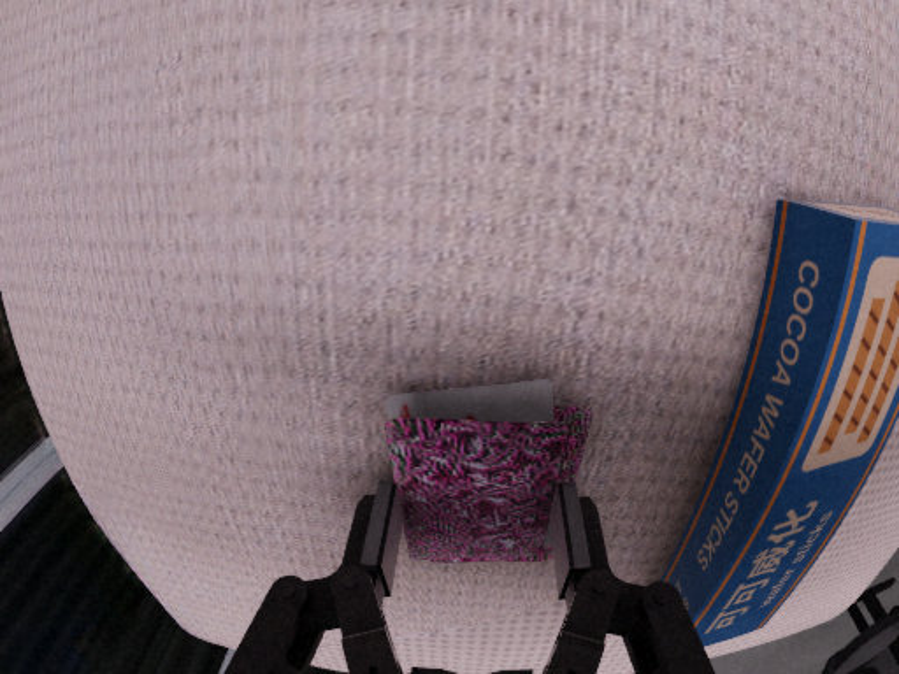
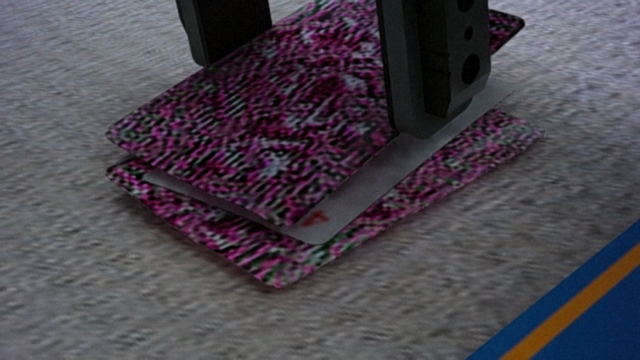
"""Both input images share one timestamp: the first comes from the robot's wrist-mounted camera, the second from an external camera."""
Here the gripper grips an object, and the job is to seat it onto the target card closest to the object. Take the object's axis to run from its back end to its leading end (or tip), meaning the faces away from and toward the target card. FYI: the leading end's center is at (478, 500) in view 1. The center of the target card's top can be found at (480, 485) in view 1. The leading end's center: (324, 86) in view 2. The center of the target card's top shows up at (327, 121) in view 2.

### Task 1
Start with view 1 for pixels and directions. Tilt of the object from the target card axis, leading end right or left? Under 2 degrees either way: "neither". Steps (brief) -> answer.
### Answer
Leading end at (478, 500)
10 mm back along its center line: (478, 523)
If it were straight, that would be at (478, 520)
The difference has a component of 0.5 px right
At about 2.86 px/mm, that's 0.5 / 2.86 = 0.2 mm
Its back end leans asin(0.2 / 10) = 1° that way, so its leading end points left
So: neither
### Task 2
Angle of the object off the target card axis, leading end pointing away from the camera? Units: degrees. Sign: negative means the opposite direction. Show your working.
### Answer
If it were straight, the object would be seen about 45° from end-on
It's seen about 55° from end-on
Its back end leans 55 - 45 = 10° away from the camera, so its leading end points towards the camera
So: -10
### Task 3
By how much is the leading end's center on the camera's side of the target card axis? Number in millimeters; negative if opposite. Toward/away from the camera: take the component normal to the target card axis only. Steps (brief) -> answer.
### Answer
View 1: leading end at (478, 500), target card at (480, 485)
View 2: leading end at (324, 86), target card at (327, 121)
Let g be the gap along the axis, d the offset away from view 1's camera, and s the offset to the right in view 1
s ≈ -0.8 mm
In view 1 it looks 5.8 mm out along the axis: 0.68 g + 0.73 d = 5.8
In view 2 it looks 8.2 mm out along the axis: 0.9 g - 0.33 d - 0.29 s = 8.2
Solving: g = 8.8 mm, d = -0.2 mm
So: 0.2
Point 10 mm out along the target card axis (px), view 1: (480, 503)
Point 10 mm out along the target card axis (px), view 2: (326, 82)
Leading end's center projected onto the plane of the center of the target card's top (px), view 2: (325, 120)
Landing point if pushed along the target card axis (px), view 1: (477, 484)
